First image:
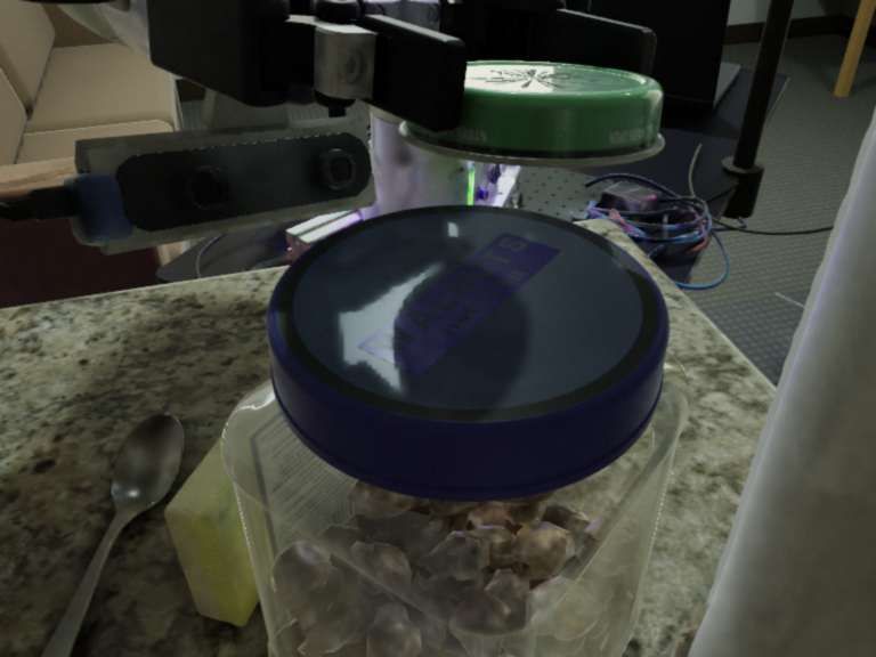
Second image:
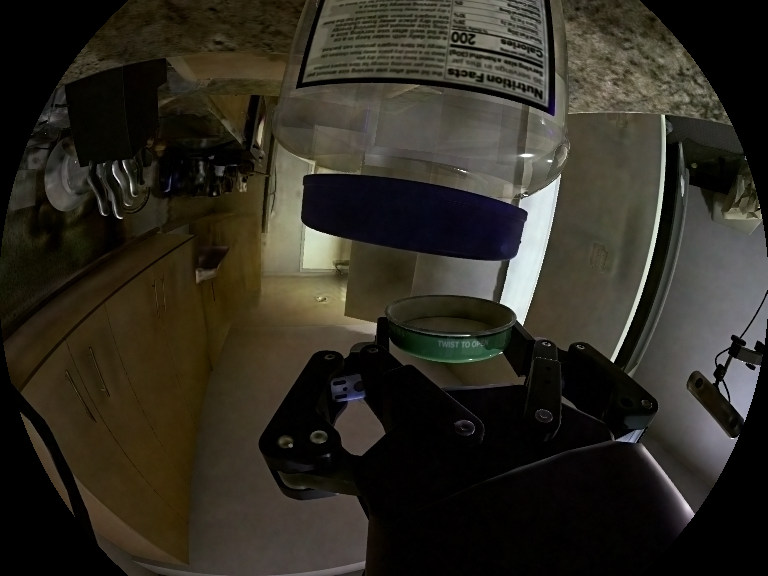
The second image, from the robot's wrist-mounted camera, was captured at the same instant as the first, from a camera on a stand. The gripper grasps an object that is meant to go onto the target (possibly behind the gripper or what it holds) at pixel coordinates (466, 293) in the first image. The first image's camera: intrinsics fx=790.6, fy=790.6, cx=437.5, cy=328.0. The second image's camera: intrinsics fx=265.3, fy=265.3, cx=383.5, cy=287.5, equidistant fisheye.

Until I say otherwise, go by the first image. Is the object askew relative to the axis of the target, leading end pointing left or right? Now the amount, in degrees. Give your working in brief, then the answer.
Leading end at (529, 136)
10 mm back along its center line: (531, 100)
If it were straight, that would be at (531, 102)
The difference has a component of 0.6 px right
At about 3.61 px/mm, that's 0.6 / 3.61 = 0.2 mm
Its tail end leans asin(0.2 / 10) = 1° that way, so its leading end points left
Answer: Left, 1 degree
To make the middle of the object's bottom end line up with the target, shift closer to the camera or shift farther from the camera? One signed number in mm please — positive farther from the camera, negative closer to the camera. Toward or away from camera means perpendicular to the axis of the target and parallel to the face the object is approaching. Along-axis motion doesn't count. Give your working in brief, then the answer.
The first image: leading end at (529, 136), target at (466, 293)
The second image: leading end at (450, 309), target at (409, 233)
Let g be the gap along the axis, d the offset away from the first image's camera, and s the offset to the right in the first image
s ≈ 15.9 mm
In the first image it looks 44.8 mm out along the axis: 0.83 g + 0.55 d - 0.02 s = 44.8
In the second image it looks 30.0 mm across the axis (right is positive): 0.76 d + 0.65 s = 30.0
Solving: g = 37.2 mm, d = 25.9 mm
Answer: -25.9
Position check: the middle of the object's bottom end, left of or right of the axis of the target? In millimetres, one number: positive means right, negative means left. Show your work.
Leading end at (529, 136), target at (466, 293)
Gap along the axis ≈ 37.1 mm
Pushed straight on, it lands at (521, 249)
Its miss has a component of 53.3 px right
Scale that way ≈ 3.34 px/mm
Offset = 53.3 / 3.34 = 16.0 mm
Answer: +16.0
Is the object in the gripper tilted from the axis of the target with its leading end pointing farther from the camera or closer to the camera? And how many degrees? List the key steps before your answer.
If it were straight, the object would be seen about 67° from end-on
It's seen about 79° from end-on
Its tail end leans 79 - 67 = 12° farther from the camera, so its leading end points closer to the camera
Answer: Closer, 12 degrees
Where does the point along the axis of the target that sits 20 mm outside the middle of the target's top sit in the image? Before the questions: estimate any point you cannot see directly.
(467, 232)
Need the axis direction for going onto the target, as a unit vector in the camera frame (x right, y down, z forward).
[0.01, 0.81, 0.59]
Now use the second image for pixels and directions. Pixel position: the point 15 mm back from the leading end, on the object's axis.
(449, 334)
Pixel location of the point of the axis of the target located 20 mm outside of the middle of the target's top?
(403, 268)
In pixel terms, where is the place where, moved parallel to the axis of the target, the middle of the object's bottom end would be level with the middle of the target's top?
(465, 244)
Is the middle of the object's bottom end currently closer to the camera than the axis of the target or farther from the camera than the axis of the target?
Closer
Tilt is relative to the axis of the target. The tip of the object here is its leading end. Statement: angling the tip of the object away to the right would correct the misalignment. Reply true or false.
true
